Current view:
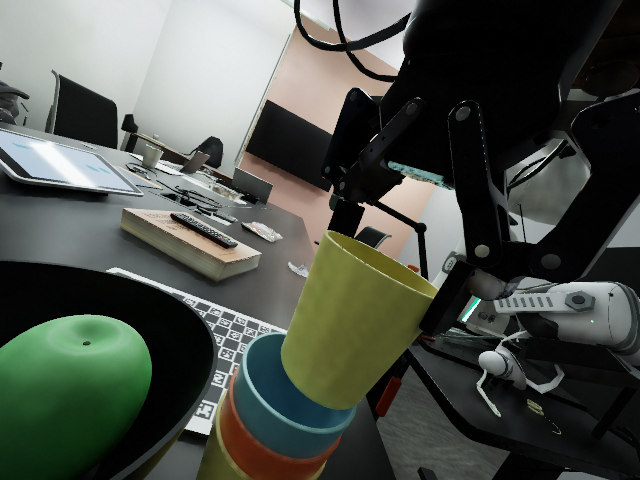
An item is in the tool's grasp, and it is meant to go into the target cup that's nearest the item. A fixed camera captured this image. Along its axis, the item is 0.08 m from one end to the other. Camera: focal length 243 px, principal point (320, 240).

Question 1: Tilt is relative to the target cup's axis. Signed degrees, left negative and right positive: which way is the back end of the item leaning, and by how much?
+2°

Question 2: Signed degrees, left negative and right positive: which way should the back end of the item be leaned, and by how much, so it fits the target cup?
-2°

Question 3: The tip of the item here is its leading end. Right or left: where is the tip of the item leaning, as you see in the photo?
left

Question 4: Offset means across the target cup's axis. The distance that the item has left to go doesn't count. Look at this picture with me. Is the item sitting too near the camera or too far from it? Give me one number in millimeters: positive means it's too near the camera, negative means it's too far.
-4.0 mm

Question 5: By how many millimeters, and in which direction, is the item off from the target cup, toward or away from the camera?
4.0 mm away from the camera

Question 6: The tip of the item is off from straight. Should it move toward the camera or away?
toward

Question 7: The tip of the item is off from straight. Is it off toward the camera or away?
away

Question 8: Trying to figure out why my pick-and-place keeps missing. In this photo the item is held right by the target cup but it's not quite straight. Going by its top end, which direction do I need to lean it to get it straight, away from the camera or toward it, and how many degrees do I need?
Away from the camera, 2°

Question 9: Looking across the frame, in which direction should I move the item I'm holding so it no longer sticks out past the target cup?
To the left.
